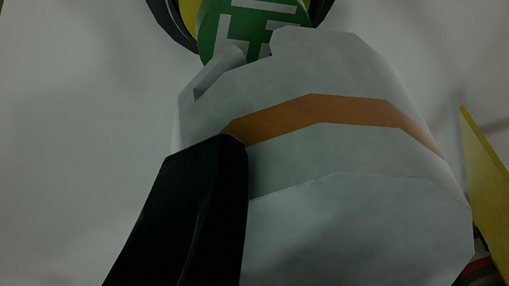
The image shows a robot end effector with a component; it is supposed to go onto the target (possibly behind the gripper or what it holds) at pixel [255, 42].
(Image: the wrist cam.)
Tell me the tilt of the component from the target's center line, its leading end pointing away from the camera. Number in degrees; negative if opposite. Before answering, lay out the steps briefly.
Leading end at (288, 127)
30 mm back along its center line: (311, 211)
If it were straight, that would be at (310, 207)
The difference has a component of 4.8 px further from the camera
At about 2.87 px/mm, that's 4.8 / 2.87 = 1.7 mm
Its tail end leans asin(1.7 / 30) = 3° that way, so its leading end points nearer to the camera
Answer: -3
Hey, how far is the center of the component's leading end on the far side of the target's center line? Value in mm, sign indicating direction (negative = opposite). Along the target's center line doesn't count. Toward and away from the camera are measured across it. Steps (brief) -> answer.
Leading end at (288, 127), target at (255, 42)
Gap along the axis ≈ 22.5 mm
Pushed straight on, it lands at (276, 81)
Its miss has a component of 42.6 px further from the camera
Scale that way ≈ 2.91 px/mm
Offset = 42.6 / 2.91 = 14.6 mm
Answer: +14.6
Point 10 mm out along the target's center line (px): (260, 61)
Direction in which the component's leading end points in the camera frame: [-0.15, -0.70, 0.70]
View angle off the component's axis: 43 degrees
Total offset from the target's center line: 14.9 mm
